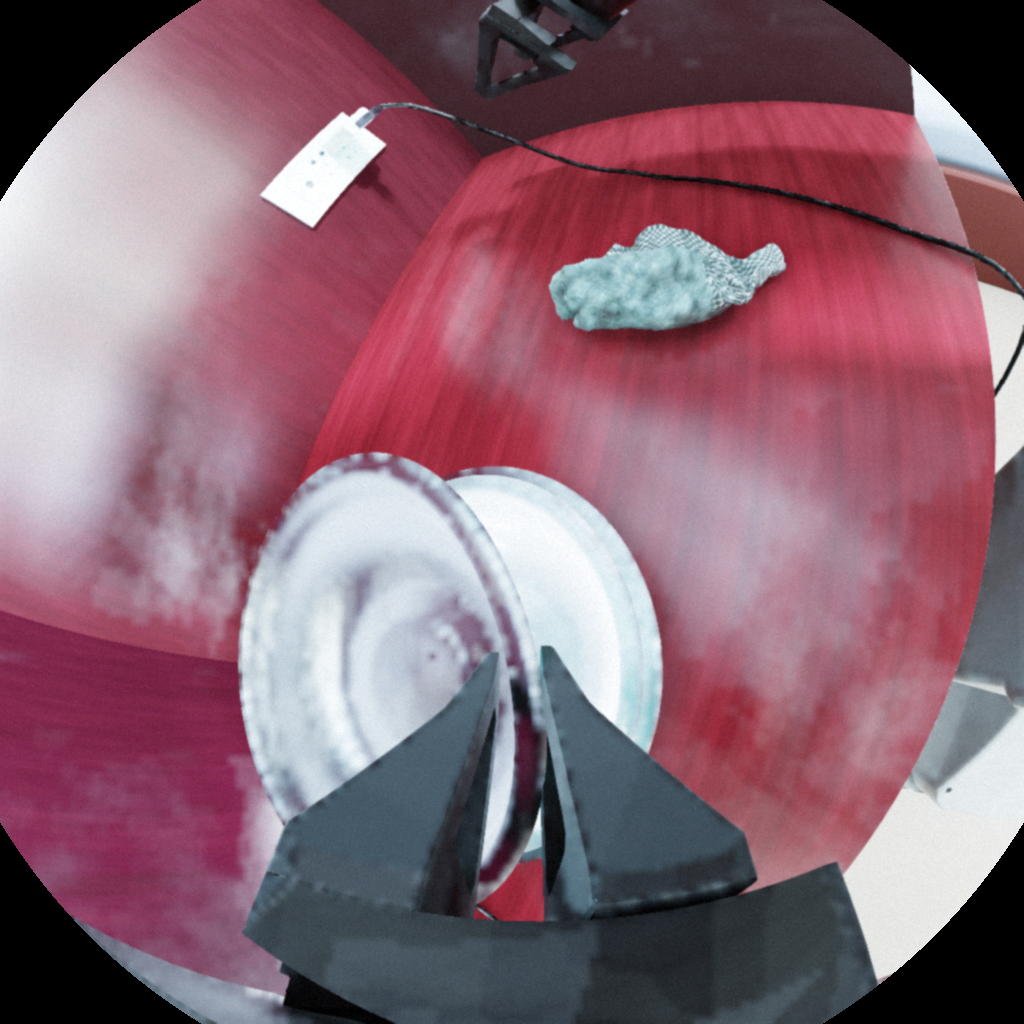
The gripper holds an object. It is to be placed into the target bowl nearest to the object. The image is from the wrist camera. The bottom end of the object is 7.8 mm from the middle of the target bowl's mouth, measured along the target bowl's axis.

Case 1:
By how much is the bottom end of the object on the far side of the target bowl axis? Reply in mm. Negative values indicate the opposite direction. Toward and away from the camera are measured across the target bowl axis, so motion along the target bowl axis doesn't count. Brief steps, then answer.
Leading end at (413, 683), target bowl at (439, 666)
Gap along the axis ≈ 7.8 mm
Pushed straight in, it lands at (426, 683)
Its miss has a component of 13.6 px away from the camera
Scale that way ≈ 1.62 px/mm
Offset = 13.6 / 1.62 = 8.4 mm
Answer: 8.4

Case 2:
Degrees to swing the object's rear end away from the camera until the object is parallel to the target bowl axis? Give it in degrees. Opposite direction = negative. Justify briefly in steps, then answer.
If it were straight, the object would be seen about 46° from end-on
It's seen about 46° from end-on
Its rear end leans 46 - 46 = 0°
Answer: 0

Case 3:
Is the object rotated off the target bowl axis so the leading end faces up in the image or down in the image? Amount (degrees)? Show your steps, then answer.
Leading end at (413, 683)
30 mm back along its center line: (359, 689)
If it were straight, that would be at (358, 683)
The difference has a component of 5.8 px down in the image
At about 2.53 px/mm, that's 5.8 / 2.53 = 2.3 mm
Its rear end leans asin(2.3 / 30) = 4° that way, so its leading end points up in the image
Answer: 4 deg up

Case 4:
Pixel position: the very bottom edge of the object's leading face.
(426, 793)
